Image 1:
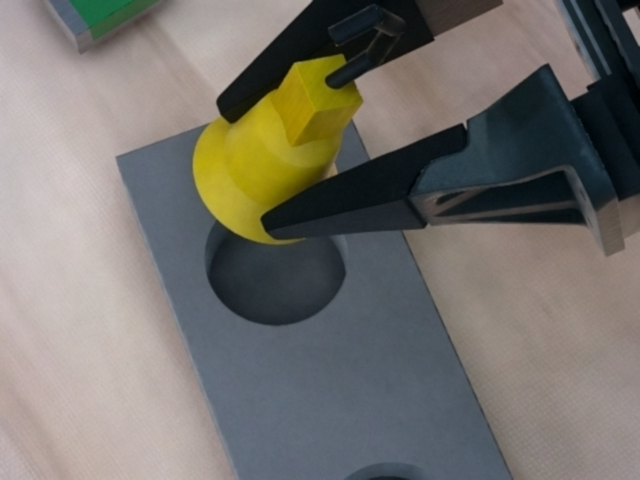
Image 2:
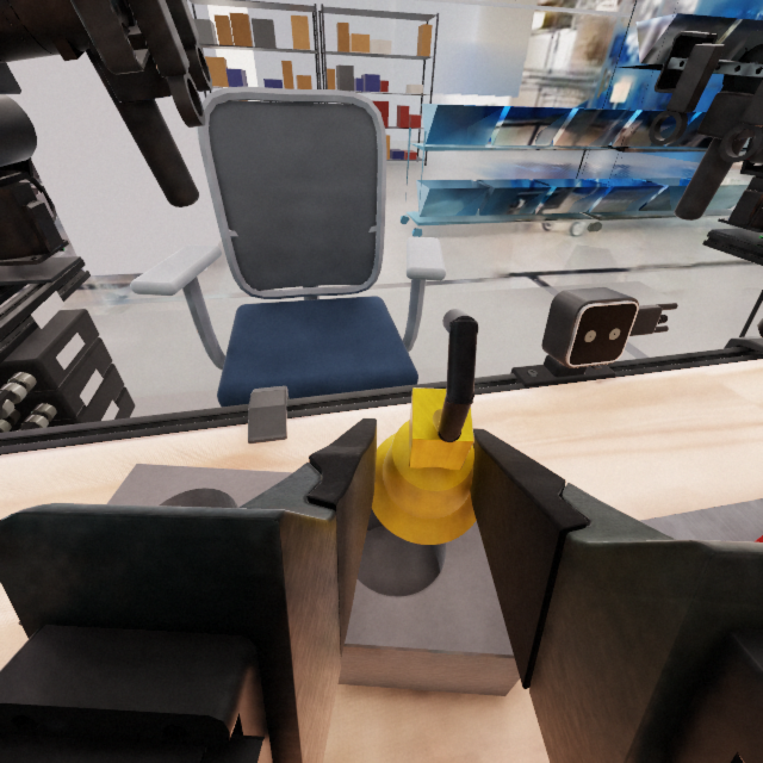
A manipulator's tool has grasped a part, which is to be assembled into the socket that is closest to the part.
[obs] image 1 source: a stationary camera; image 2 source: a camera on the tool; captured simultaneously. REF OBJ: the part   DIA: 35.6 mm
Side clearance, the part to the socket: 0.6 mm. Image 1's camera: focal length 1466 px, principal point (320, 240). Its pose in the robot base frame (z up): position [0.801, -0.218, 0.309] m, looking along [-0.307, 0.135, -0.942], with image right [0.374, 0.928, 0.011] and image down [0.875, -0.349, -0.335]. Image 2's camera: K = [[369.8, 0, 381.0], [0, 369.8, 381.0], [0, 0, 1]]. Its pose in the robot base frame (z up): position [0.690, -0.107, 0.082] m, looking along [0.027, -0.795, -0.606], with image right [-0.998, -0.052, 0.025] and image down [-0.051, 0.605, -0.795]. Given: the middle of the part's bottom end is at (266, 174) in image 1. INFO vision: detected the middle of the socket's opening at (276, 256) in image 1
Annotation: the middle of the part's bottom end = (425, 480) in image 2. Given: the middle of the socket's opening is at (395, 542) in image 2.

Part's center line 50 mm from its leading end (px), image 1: (340, 65)
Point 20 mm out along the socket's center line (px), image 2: (398, 510)
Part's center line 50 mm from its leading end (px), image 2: (446, 395)
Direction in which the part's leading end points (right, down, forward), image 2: [0.02, 0.54, 0.84]
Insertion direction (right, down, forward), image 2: [-0.02, 0.79, 0.61]
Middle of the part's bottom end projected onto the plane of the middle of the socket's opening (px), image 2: (415, 546)
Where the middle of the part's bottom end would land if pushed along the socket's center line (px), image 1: (270, 230)
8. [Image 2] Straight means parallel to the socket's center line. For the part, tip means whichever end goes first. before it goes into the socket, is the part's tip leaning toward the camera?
no
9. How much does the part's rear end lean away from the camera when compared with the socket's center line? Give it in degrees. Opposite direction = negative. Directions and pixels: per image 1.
5
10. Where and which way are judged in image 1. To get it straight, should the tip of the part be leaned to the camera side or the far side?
Lean it 5° to the far side.
